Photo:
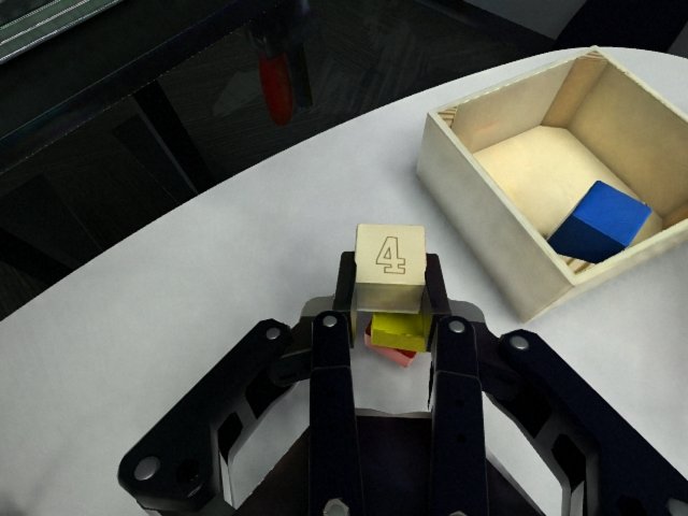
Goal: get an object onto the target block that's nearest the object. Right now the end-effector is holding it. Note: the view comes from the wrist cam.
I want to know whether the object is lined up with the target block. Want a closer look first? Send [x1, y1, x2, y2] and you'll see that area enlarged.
[310, 210, 490, 390]
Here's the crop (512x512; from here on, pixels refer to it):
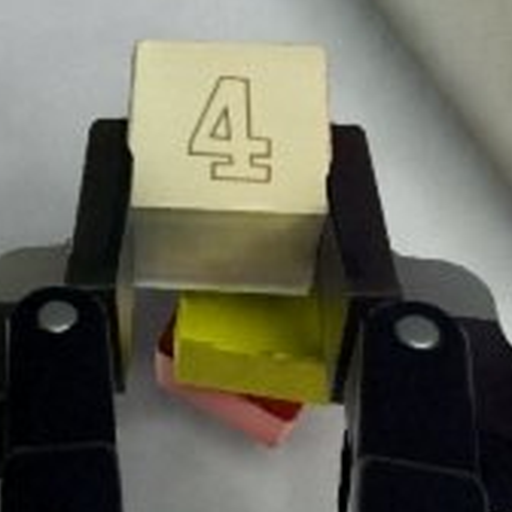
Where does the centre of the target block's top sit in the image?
(275, 268)
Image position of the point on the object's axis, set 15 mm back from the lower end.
(224, 167)
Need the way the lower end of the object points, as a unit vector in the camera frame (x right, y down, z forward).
[0.06, 0.54, 0.84]
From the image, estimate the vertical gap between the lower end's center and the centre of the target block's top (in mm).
4
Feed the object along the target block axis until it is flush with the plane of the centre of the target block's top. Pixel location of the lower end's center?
(220, 221)
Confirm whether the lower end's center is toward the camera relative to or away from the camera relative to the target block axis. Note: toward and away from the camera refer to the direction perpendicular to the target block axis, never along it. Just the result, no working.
away
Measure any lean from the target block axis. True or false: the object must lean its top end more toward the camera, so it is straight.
True
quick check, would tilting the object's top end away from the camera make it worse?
yes
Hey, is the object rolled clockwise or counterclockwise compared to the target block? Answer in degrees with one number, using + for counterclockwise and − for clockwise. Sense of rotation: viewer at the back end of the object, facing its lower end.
6
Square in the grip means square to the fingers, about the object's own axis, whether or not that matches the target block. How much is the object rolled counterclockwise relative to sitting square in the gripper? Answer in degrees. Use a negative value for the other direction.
0
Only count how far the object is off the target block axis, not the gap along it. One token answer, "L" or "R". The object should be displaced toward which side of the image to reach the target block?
R
